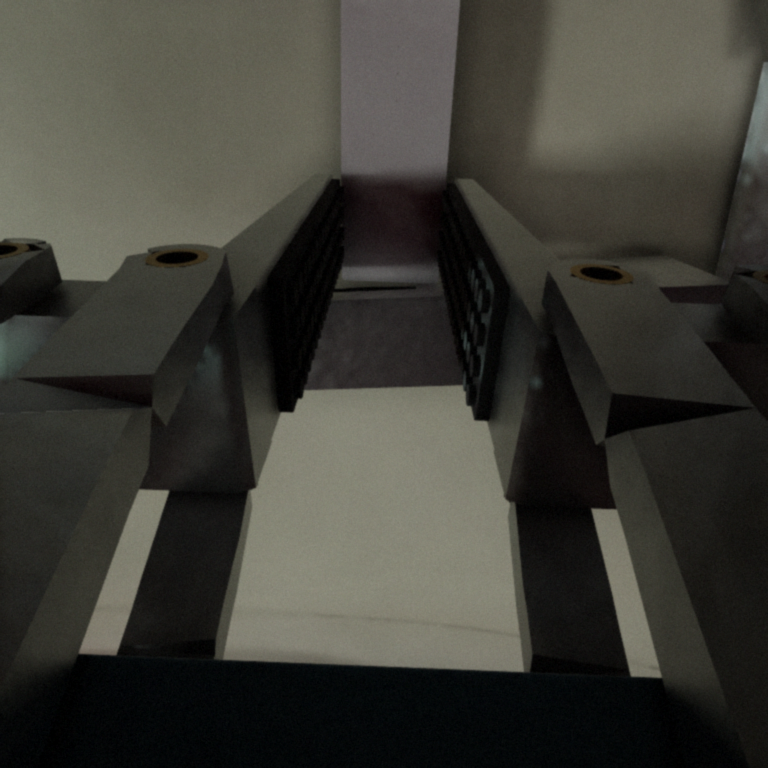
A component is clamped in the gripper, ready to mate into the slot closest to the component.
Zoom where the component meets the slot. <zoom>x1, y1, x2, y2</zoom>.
<zoom>140, 10, 520, 390</zoom>
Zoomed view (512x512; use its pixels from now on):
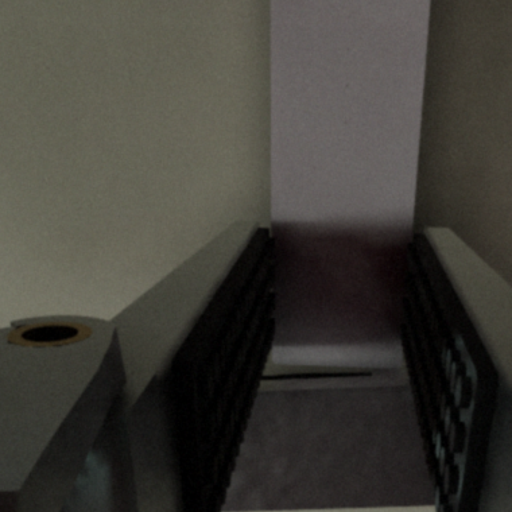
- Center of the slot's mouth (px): (304, 375)
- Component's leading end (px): (336, 365)
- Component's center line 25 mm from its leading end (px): (341, 228)
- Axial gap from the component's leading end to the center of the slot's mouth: 1.0 mm
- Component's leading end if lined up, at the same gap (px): (303, 370)
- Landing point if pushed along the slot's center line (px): (336, 370)
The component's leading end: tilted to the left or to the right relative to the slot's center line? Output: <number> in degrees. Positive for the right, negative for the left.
-4.7
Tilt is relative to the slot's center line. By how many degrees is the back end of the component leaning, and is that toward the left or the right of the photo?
4.7°, toward the right.
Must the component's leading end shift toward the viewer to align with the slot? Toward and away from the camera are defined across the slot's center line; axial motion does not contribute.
Yes
